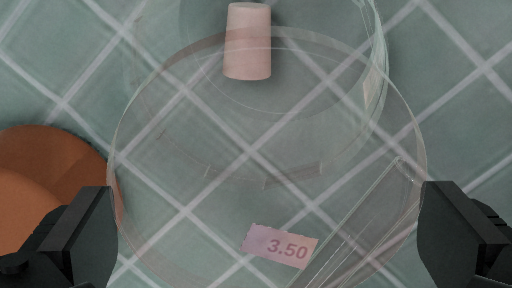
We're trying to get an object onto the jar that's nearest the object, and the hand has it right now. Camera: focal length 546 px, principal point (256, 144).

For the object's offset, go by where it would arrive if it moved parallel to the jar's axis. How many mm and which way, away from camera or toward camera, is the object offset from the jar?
17.6 mm away from the camera.
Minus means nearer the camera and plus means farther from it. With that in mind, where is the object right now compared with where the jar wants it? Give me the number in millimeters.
+17.6 mm
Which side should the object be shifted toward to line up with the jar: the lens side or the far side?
the lens side
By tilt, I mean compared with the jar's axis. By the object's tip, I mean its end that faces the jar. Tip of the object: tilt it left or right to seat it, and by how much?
Right by 9°
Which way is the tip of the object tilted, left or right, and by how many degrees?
Left, 9 degrees
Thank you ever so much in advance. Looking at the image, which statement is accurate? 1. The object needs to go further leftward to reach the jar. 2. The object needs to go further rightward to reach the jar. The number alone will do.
1
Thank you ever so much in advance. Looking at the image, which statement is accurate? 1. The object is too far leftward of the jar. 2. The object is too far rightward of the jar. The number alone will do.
2
